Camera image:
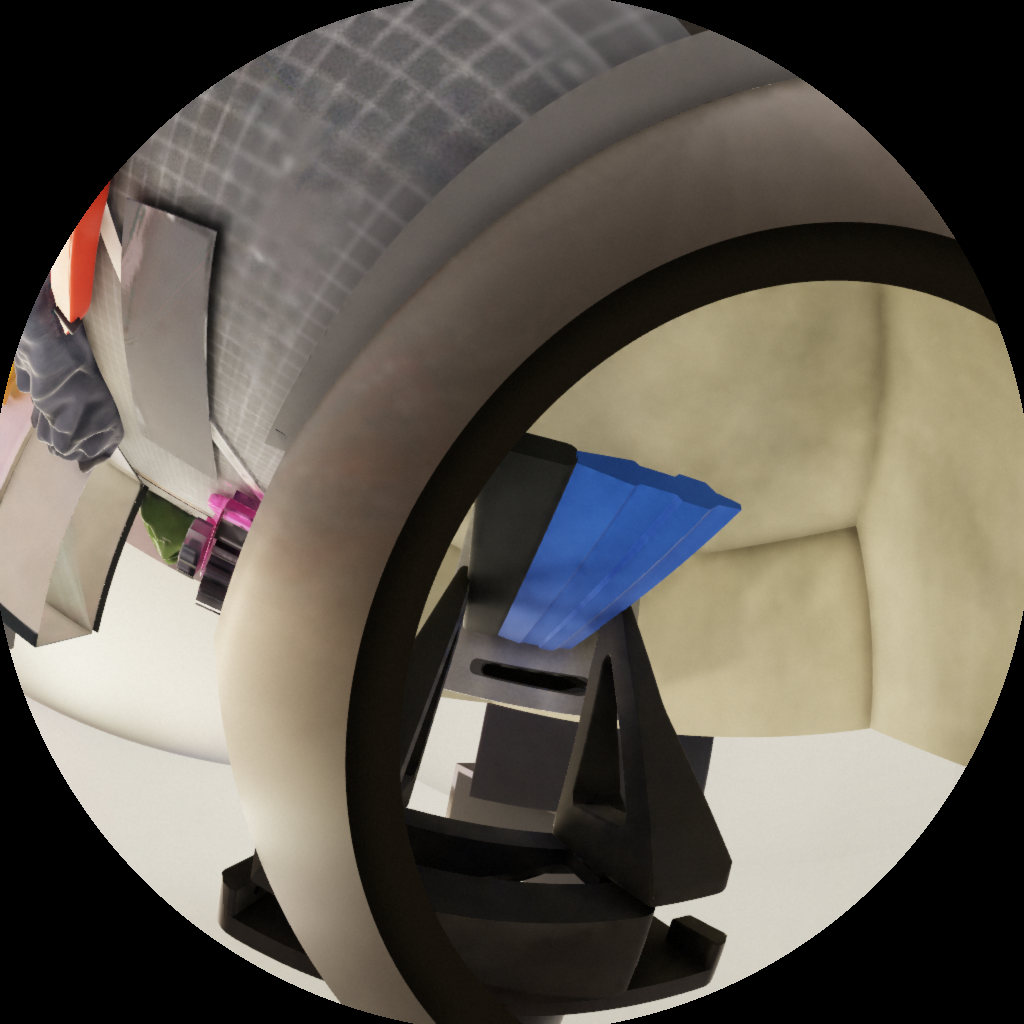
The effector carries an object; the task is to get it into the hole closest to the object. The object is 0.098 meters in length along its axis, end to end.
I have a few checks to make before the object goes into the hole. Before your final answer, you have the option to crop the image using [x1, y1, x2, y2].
[320, 470, 710, 860]
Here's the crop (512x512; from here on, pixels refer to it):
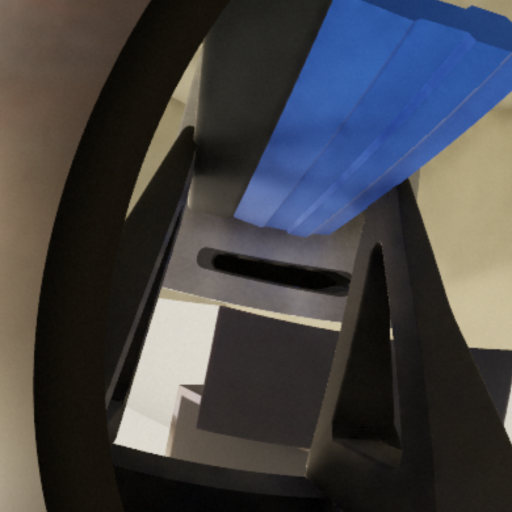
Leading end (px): (259, 218)
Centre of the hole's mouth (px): (285, 274)
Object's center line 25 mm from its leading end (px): (276, 195)
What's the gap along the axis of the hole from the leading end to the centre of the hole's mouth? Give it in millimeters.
Hard to tell from nearly end-on: roughly 0 to 9 mm. A look from the side would settle it.
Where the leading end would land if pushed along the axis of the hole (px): (259, 219)
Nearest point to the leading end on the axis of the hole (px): (286, 274)
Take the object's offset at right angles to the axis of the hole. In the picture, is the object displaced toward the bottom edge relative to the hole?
No
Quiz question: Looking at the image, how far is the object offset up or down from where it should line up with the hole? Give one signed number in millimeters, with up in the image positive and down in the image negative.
+17 mm
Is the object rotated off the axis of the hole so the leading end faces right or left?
Left
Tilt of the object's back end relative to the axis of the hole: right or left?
Right
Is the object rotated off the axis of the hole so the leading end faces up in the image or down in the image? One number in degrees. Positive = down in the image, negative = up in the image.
8
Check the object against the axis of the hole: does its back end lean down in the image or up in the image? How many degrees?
Up, 8 deg
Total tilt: 9 deg
